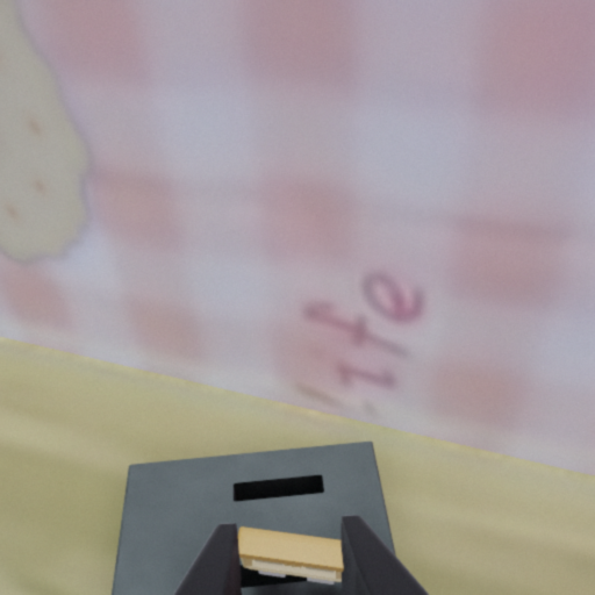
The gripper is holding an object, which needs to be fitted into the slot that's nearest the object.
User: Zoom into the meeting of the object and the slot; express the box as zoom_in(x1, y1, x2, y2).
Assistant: zoom_in(170, 345, 420, 595)
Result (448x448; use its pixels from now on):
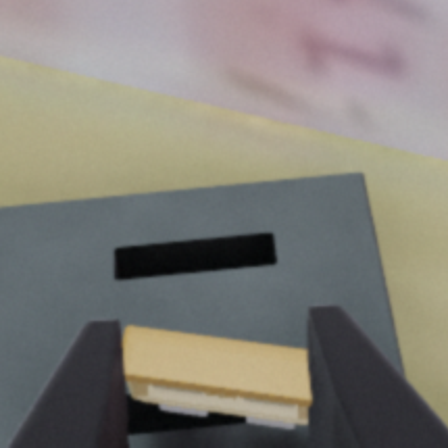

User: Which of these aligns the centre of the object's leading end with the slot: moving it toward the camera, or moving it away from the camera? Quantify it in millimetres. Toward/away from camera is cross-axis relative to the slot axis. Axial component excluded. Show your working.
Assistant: Bottom at (227,417), slot at (205,406)
Gap along the axis ≈ 1.7 mm
Pushed straight in, it lands at (227,424)
Its miss has a component of 20.8 px toward the camera
Scale that way ≈ 9.35 px/mm
Offset = 20.8 / 9.35 = 2.2 mm
Answer: Away, 2.2 mm

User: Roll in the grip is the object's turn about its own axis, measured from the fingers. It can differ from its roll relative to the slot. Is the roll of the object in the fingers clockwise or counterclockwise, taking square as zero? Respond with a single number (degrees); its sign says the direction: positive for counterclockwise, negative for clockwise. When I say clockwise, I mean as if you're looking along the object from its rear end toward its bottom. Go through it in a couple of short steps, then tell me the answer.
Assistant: Across its bottom, its midline runs from (161,407) to (294,426)
Square in the fingers, that would run from (160,422) to (294,411)
So it's rolled about 12° clockwise
Answer: -12

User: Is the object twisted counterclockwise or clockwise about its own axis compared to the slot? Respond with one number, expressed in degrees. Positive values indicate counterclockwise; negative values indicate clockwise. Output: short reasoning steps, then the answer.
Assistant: Across its bottom, its midline runs from (161,407) to (294,426)
Matched to the slot, that would run from (160,424) to (293,409)
So it's rolled about 13° clockwise
Answer: -13

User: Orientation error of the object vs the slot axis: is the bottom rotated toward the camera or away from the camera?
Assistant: Away

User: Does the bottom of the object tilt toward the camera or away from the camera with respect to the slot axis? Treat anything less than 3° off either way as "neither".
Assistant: Away

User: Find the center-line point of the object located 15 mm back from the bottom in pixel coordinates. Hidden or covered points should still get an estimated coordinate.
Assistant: (220,372)

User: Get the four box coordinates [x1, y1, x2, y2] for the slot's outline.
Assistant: [115, 377, 297, 436]

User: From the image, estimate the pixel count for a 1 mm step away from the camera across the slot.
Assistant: 9.2

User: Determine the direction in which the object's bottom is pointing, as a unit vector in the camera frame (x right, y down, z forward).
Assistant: [0.04, 0.62, 0.79]

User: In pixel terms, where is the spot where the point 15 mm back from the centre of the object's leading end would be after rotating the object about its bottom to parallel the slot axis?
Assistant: (219,343)

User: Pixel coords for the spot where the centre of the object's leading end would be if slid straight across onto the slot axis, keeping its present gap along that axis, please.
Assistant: (204,399)
